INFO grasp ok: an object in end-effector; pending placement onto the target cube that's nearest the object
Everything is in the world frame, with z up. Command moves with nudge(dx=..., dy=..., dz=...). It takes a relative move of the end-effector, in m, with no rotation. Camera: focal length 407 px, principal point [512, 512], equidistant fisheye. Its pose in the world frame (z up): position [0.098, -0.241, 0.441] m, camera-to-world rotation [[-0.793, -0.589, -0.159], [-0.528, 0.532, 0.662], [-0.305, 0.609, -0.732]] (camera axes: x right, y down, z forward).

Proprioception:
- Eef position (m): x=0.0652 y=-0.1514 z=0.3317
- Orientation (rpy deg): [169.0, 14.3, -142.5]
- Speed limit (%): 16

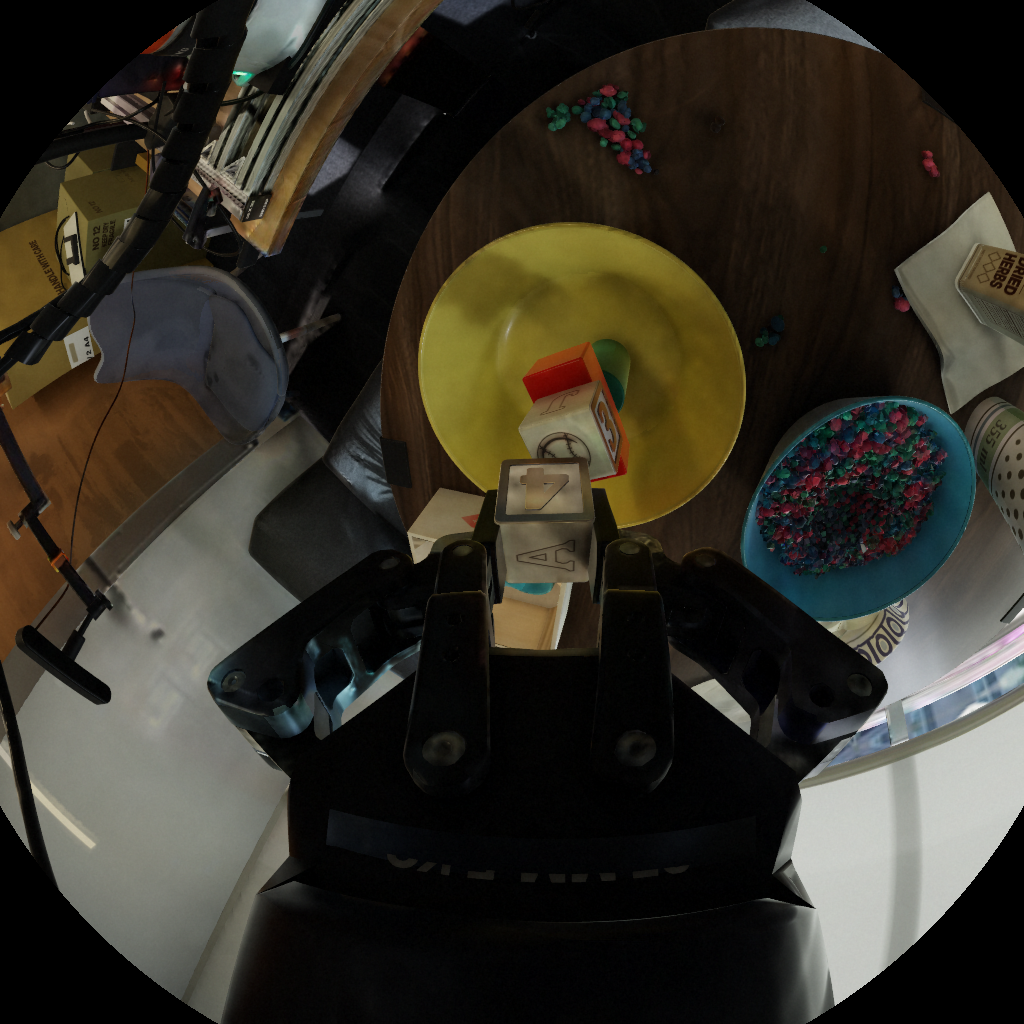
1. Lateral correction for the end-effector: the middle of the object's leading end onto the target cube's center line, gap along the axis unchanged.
nudge(dx=0.0012, dy=-0.0093, dz=0.0000)
